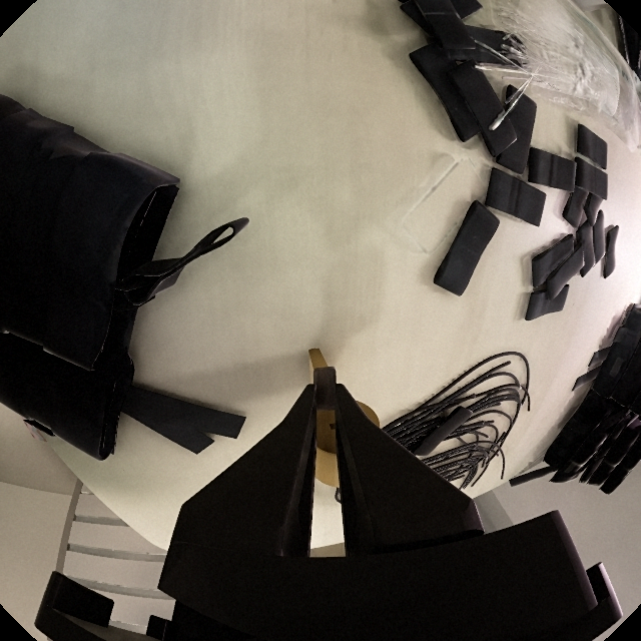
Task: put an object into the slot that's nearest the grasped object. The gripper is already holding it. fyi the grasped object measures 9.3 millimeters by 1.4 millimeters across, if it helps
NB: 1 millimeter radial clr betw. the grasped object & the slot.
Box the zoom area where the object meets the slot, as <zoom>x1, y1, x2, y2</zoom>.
<zoom>280, 330, 400, 450</zoom>
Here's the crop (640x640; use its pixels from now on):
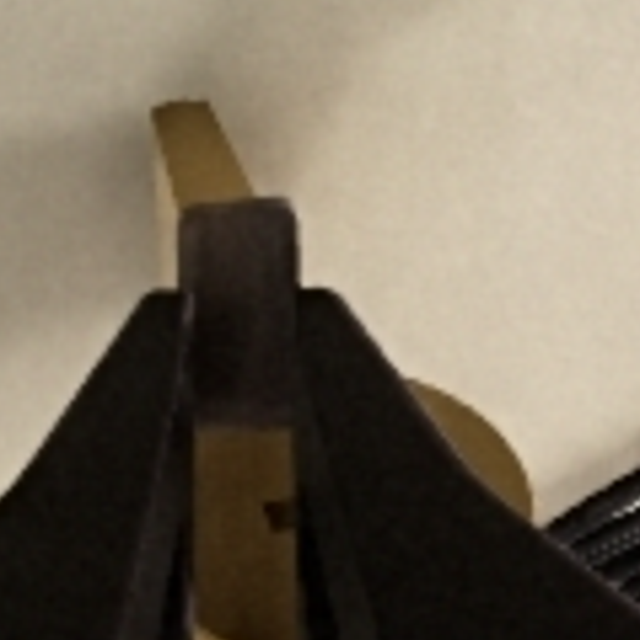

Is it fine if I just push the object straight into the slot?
No. Swing the object's rear end 7.1° to the near side, pivoting on its leading end. Turn it 11.9° counterclockwise, as seen from its rear end. Shift the object 7 mm right and 2 mm to the far side. Then guide it straight in.
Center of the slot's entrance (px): (333, 504)
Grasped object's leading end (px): (242, 425)
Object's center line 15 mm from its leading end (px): (235, 264)
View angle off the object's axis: 50.2°
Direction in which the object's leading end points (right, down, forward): [0.04, 0.92, 0.38]
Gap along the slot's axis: 12 mm
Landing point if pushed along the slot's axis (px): (245, 527)
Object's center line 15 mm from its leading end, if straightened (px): (238, 280)
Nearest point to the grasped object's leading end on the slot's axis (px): (336, 402)
